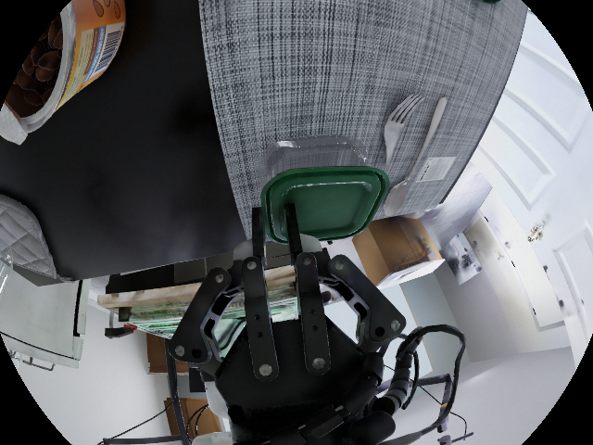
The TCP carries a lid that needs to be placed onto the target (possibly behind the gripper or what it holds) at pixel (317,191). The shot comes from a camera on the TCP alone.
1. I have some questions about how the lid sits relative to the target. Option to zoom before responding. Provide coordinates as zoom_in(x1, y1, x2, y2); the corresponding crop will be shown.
zoom_in(220, 50, 420, 250)
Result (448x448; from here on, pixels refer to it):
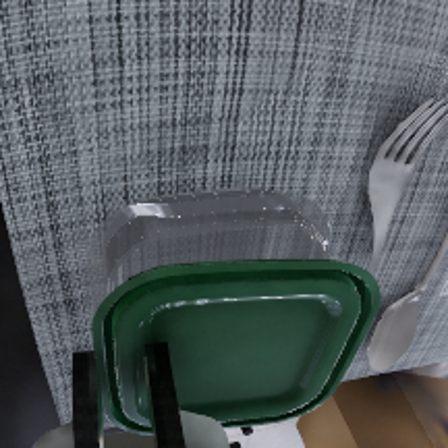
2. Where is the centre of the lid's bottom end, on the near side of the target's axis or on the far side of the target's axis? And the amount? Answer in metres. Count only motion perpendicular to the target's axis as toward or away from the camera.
Near side, 0.007 m
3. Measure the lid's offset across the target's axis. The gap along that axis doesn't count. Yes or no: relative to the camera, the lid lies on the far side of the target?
No
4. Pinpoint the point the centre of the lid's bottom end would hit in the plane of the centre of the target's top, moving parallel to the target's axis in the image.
(211, 305)
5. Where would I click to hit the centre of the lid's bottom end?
(231, 353)
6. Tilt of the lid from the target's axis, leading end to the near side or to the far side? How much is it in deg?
0.0°
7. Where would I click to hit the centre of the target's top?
(219, 315)
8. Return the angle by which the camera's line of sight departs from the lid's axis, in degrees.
54.5°
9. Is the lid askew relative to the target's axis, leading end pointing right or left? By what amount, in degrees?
Right, 6.8°
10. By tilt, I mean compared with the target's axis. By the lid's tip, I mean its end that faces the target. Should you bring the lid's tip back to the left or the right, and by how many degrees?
The left, 6.8°
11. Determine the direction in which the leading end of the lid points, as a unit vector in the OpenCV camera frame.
[-0.13, -0.83, 0.55]
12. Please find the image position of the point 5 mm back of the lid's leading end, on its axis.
(234, 365)
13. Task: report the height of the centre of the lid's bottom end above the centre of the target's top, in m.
0.023 m
